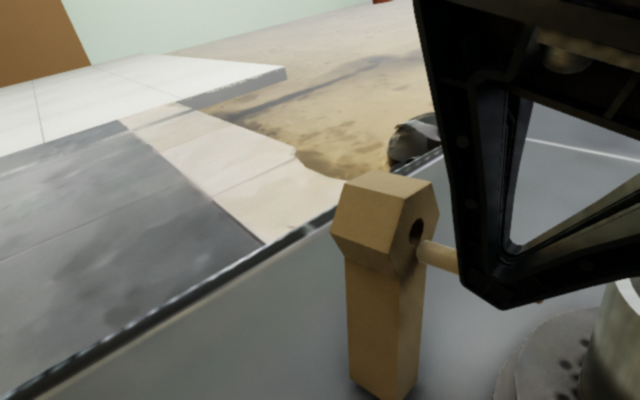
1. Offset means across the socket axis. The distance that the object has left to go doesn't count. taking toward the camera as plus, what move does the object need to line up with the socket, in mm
+6.0 mm
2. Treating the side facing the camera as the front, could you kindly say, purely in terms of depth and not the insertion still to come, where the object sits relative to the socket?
Behind it
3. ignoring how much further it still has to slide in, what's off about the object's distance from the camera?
it's too far
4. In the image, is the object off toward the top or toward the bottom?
Bottom
